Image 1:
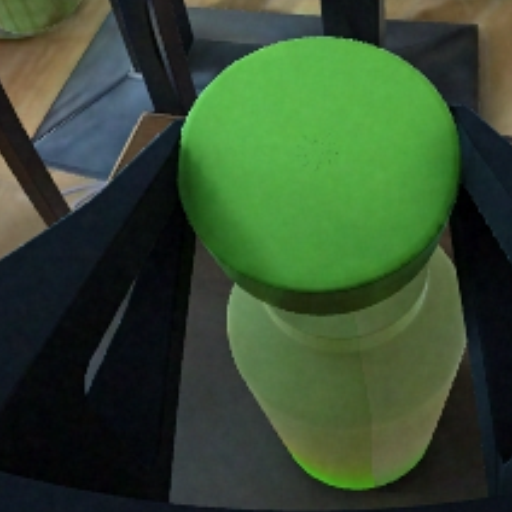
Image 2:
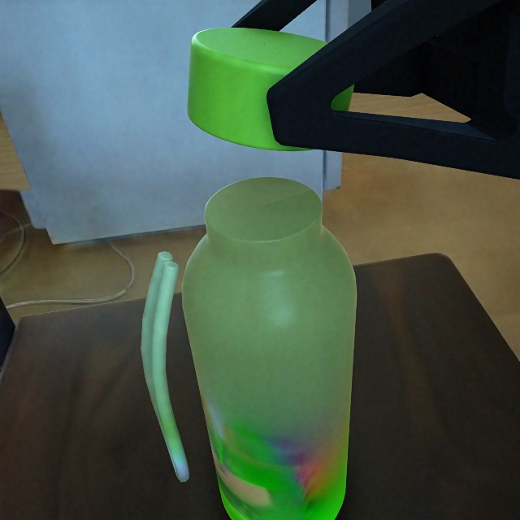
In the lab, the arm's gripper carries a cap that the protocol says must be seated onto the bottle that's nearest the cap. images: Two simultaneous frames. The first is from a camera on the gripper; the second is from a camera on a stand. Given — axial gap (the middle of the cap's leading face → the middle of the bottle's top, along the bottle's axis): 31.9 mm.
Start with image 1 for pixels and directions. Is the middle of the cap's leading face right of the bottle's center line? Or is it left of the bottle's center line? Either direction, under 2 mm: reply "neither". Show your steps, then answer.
Leading end at (322, 197), bottle at (341, 259)
Gap along the axis ≈ 31.9 mm
Pushed straight on, it lands at (331, 267)
Its miss has a component of 10.6 px left
Scale that way ≈ 4.27 px/mm
Offset = 10.6 / 4.27 = 2.5 mm
=> left
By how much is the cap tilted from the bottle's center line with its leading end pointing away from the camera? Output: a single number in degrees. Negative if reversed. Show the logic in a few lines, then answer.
If it were straight, the cap would be seen about 33° from end-on
It's seen about 21° from end-on
Its rear end leans 33 - 21 = 12° closer to the camera, so its leading end points farther from the camera
=> 12
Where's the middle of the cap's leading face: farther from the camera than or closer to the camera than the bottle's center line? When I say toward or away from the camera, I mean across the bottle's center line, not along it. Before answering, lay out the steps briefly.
Image 1: leading end at (322, 197), bottle at (341, 259)
Image 2: leading end at (265, 120), bottle at (262, 205)
Let g be the gap along the axis, d the offset away from image 1's camera, and s the offset to the right in image 1
s ≈ -2.5 mm
In image 1 it looks 12.7 mm out along the axis: 0.45 g + 0.89 d + 0.02 s = 12.7
In image 2 it looks 25.9 mm out along the axis: 0.84 g - 0.18 d + 0.51 s = 25.9
Solving: g = 32.0 mm, d = -1.8 mm
=> closer
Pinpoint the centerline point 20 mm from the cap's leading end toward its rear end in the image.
(317, 155)
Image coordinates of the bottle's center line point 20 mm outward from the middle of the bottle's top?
(337, 217)
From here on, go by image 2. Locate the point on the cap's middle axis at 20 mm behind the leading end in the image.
(275, 53)
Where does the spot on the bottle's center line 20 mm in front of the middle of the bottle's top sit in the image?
(259, 153)
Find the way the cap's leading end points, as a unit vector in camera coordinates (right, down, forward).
[-0.13, 0.82, 0.56]
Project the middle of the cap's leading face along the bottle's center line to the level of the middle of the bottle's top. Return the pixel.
(270, 207)
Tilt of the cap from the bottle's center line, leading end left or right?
left
